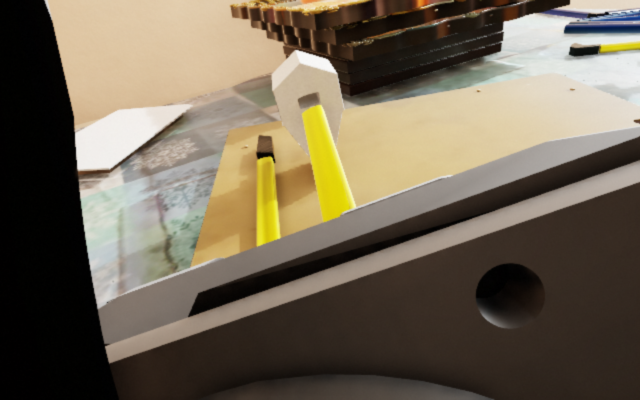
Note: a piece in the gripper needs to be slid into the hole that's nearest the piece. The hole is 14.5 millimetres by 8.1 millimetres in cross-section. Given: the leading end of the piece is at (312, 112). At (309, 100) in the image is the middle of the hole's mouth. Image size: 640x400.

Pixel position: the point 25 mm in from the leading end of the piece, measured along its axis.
(317, 132)

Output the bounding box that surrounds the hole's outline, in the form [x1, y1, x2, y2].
[297, 92, 320, 108]

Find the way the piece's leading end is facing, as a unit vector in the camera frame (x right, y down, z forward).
[-0.12, -0.60, 0.79]

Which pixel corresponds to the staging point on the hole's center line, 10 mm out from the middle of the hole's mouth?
(310, 105)

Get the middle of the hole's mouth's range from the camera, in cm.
26.7 cm

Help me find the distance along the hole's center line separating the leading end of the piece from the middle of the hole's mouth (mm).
22.3

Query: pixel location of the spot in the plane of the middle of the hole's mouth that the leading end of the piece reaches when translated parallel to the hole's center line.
(309, 101)

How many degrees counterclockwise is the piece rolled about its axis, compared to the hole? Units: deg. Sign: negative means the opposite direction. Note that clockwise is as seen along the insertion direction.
13

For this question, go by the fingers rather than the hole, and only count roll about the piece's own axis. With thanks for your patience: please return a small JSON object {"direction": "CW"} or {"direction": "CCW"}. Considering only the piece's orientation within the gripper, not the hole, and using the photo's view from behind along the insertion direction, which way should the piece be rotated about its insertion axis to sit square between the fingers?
{"direction": "CW"}

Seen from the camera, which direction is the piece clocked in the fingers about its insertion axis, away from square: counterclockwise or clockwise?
counterclockwise

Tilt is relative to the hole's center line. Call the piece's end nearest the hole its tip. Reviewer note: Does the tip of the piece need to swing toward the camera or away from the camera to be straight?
The tip needs to swing 7° away from the camera.
